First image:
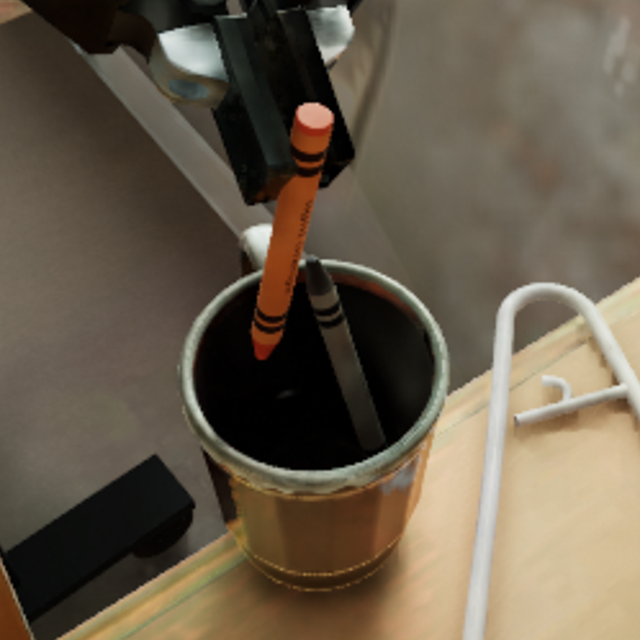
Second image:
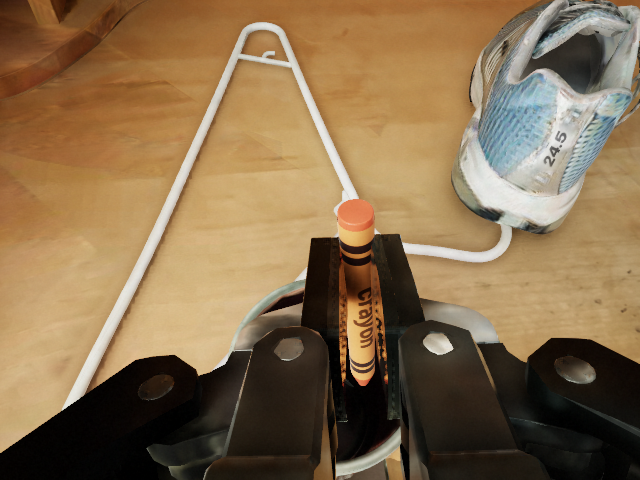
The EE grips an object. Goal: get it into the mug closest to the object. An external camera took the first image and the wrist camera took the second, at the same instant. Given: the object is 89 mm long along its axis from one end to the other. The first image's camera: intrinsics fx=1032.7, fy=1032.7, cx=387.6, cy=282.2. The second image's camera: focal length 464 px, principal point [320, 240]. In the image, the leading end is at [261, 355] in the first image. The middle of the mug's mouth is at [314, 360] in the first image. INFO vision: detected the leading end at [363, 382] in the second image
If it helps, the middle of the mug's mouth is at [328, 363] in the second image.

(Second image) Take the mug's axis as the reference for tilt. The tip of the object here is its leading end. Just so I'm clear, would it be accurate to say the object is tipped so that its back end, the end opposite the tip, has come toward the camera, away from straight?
No
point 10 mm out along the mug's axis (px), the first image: [313, 339]
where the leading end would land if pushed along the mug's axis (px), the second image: [362, 383]
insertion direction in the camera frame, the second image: [-0.07, 0.57, 0.82]
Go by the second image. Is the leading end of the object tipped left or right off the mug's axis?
right
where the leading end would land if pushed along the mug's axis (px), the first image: [261, 357]
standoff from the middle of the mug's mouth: 1.0 mm
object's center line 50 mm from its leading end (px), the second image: [360, 308]
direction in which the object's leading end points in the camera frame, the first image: [-0.22, 0.61, 0.76]
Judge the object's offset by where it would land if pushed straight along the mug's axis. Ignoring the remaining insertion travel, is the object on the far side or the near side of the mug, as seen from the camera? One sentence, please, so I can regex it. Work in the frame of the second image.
It is on the near side.
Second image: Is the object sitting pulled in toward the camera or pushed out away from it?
Pulled in toward the camera, 2.5 mm.
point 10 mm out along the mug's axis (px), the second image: [330, 352]
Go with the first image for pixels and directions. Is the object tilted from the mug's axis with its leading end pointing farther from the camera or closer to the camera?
farther
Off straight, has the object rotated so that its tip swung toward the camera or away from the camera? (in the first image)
Away from the camera
